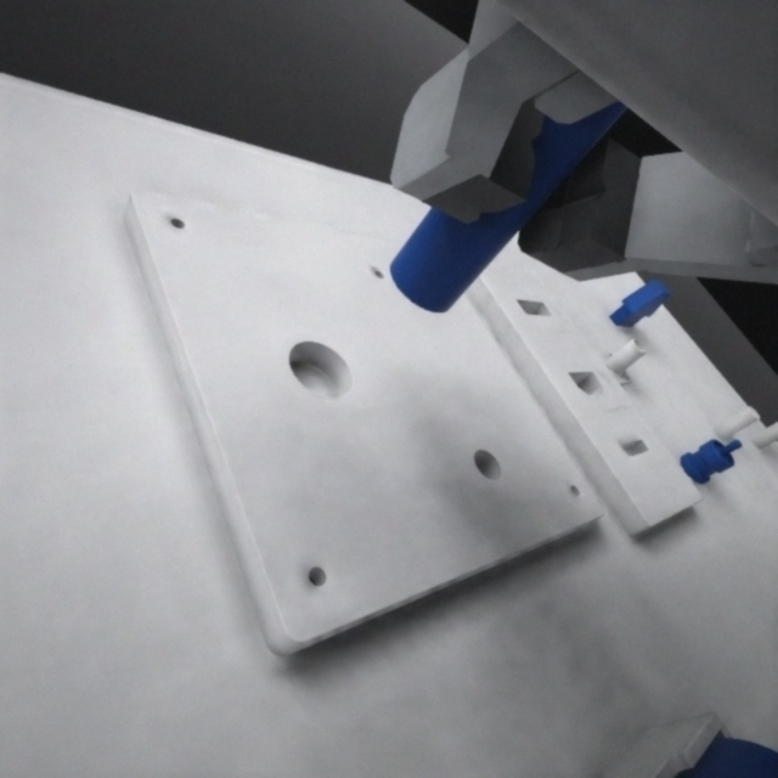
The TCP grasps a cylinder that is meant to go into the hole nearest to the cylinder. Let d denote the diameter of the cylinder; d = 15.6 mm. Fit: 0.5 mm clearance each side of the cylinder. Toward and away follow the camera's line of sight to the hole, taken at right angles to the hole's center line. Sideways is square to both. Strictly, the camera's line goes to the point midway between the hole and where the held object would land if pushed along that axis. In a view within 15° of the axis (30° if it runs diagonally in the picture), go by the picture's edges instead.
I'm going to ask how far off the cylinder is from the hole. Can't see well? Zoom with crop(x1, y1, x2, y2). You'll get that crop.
crop(250, 80, 660, 490)
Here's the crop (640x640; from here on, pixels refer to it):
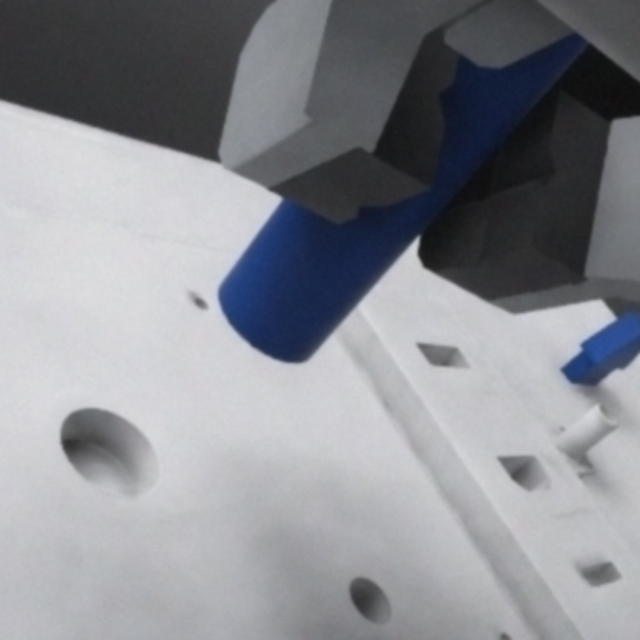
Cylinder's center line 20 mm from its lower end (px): (358, 205)
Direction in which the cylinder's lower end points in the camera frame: [-0.53, 0.59, 0.61]
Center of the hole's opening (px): (112, 450)
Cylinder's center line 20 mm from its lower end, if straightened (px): (359, 206)
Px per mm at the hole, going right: 6.7
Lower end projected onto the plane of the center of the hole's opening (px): (154, 458)
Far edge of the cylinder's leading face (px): (279, 301)
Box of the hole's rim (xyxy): [61, 408, 160, 495]
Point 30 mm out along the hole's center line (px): (219, 309)

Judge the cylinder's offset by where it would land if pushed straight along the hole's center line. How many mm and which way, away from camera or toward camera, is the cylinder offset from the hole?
4.8 mm away from the camera.

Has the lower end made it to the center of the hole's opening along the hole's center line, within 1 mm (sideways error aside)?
No
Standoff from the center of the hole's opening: 30.2 mm
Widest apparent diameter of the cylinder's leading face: 116 px
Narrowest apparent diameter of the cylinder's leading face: 54 px
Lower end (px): (264, 322)
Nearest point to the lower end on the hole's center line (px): (220, 308)

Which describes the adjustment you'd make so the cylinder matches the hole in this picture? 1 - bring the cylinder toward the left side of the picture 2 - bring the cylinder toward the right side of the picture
1
